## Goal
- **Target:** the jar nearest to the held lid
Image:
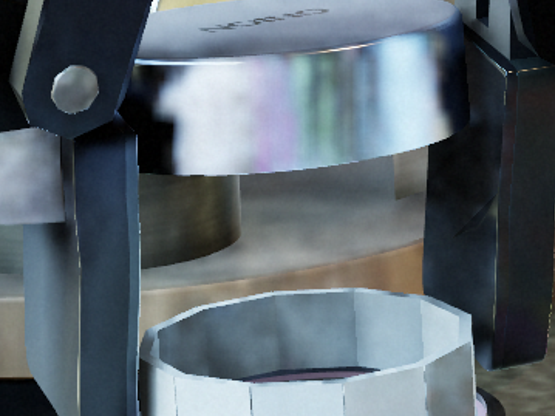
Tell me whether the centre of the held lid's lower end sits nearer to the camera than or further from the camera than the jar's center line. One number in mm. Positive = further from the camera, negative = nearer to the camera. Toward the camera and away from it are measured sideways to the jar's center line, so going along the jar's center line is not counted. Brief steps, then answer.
Lower end at [276, 134], jar at [306, 335]
Gap along the axis ≈ 20.7 mm
Pushed straight on, it lands at [288, 313]
Its miss has a component of 23.1 px further from the camera
Scale that way ≈ 2.52 px/mm
Offset = 23.1 / 2.52 = 9.2 mm
Final answer: +9.2

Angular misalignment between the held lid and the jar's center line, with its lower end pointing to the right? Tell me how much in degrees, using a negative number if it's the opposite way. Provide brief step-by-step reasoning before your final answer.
Lower end at [276, 134]
10 mm back along its center line: [268, 46]
If it were straight, that would be at [270, 46]
The difference has a component of 2.4 px to the left
At about 9.05 px/mm, that's 2.4 / 9.05 = 0.3 mm
Its tail end leans asin(0.3 / 10) = 2° that way, so its lower end points to the right
Final answer: +2

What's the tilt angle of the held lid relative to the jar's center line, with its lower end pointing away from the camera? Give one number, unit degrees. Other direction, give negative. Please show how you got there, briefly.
If it were straight, the held lid would be seen about 77° from end-on
It's seen about 80° from end-on
Its tail end leans 80 - 77 = 3° further from the camera, so its lower end points nearer to the camera
Final answer: -3

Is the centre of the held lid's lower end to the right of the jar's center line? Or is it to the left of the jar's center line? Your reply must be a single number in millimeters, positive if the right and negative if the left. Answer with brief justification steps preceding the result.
Lower end at [276, 134], jar at [306, 335]
Gap along the axis ≈ 20.7 mm
Pushed straight on, it lands at [288, 313]
Its miss has a component of 17.1 px to the left
Scale that way ≈ 8.97 px/mm
Offset = 17.1 / 8.97 = 1.9 mm
Final answer: -1.9
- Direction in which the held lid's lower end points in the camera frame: [0.07, 0.97, 0.21]
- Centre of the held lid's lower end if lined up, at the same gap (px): [295, 152]
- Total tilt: 3 degrees
